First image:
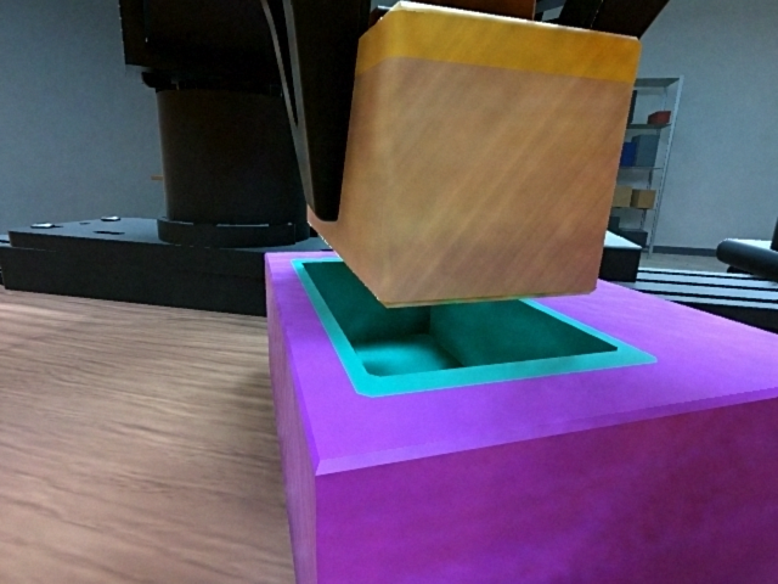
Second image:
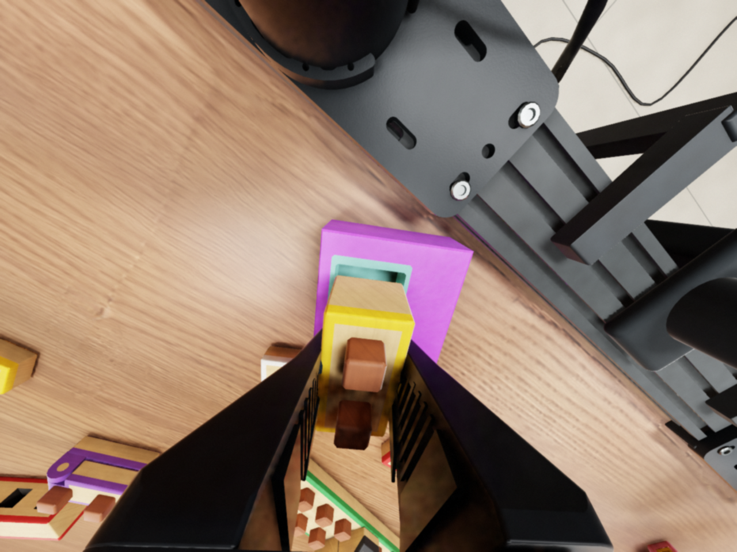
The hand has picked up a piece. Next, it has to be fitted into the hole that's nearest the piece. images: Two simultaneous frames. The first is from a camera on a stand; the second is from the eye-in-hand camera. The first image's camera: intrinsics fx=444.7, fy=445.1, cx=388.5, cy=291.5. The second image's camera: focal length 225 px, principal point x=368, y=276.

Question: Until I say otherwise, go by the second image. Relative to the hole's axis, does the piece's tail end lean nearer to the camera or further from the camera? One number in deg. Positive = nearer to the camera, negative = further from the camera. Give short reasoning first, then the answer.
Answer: If it were straight, the piece would be seen about 36° from end-on
It's seen about 38° from end-on
Its tail end leans 38 - 36 = 2° further from the camera, so its leading end points nearer to the camera
Final answer: -2
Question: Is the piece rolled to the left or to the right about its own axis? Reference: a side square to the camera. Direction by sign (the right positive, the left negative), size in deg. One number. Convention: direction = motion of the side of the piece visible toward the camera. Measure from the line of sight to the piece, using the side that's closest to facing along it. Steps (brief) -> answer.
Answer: Across its leading end, its midline runs from x=330, y=329 to x=390, y=336
Square to the camera, that would run from x=330, y=332 to x=391, y=334
So it's rolled about 5° to the right
Final answer: 5
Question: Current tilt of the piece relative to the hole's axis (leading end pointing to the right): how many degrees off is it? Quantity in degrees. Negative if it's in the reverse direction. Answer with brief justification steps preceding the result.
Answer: Leading end at x=360, y=333
30 mm back along its center line: x=358, y=381
If it were straight, that would be at x=359, y=378
The difference has a component of 0.5 px to the left
At about 2.52 px/mm, that's 0.5 / 2.52 = 0.2 mm
Its tail end leans asin(0.2 / 30) = 0° that way
Final answer: 0
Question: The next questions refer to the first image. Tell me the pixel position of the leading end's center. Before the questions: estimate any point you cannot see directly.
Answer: x=412, y=250
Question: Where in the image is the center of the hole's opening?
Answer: x=414, y=293
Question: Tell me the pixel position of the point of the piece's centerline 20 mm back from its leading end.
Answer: x=418, y=140
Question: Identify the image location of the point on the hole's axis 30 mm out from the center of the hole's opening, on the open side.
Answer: x=421, y=130
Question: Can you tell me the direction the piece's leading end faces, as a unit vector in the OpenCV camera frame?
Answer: [-0.04, 0.95, 0.30]
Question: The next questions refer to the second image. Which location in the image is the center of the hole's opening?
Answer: x=362, y=325
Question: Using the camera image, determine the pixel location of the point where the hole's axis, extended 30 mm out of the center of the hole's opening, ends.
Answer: x=361, y=364
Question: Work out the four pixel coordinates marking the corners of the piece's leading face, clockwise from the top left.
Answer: x=335, y=274, x=403, y=282, x=380, y=380, x=326, y=374
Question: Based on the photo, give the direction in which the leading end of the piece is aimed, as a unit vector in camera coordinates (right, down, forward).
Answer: [0.00, -0.40, 0.91]
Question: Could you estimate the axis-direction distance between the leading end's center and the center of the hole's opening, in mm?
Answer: 8.3
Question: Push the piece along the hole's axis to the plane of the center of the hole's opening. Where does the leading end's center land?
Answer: x=361, y=324
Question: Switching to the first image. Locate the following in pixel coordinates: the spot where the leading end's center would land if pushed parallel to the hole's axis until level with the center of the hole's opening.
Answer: x=410, y=292
